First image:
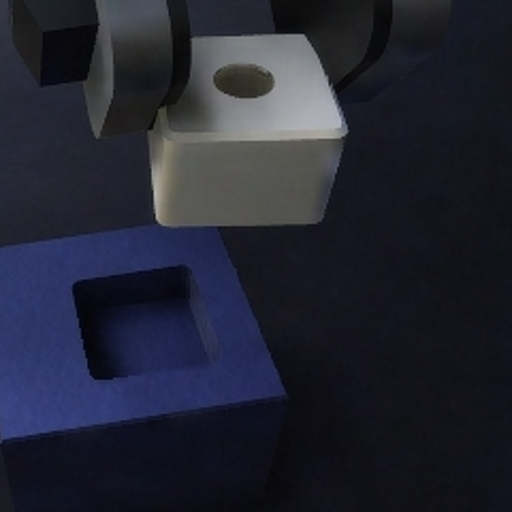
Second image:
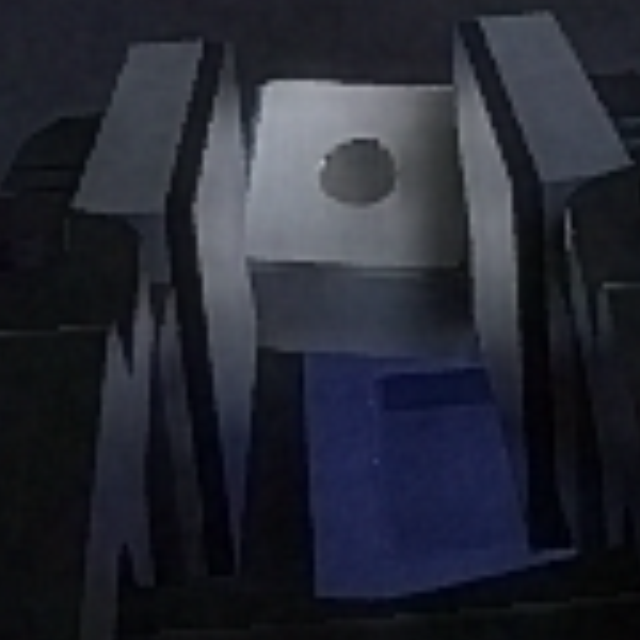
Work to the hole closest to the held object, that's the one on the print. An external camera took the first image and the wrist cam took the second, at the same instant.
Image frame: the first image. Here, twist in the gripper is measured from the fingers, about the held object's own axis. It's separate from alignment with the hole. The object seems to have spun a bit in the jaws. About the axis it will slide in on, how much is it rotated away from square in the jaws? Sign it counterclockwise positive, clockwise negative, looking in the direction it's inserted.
-9°
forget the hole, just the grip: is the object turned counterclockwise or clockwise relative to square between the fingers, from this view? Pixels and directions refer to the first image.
clockwise
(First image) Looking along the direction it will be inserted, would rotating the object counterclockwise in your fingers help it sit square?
Yes
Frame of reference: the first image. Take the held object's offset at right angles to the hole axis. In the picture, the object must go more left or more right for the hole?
More left
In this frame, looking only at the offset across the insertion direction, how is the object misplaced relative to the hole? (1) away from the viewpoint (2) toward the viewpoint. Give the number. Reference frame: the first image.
2
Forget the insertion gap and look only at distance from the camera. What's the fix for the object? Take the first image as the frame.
Move it away from the camera.
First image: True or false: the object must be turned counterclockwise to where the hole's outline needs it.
True
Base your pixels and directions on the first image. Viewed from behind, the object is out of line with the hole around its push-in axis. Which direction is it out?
Clockwise
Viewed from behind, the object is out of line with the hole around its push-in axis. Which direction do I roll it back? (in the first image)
Counterclockwise
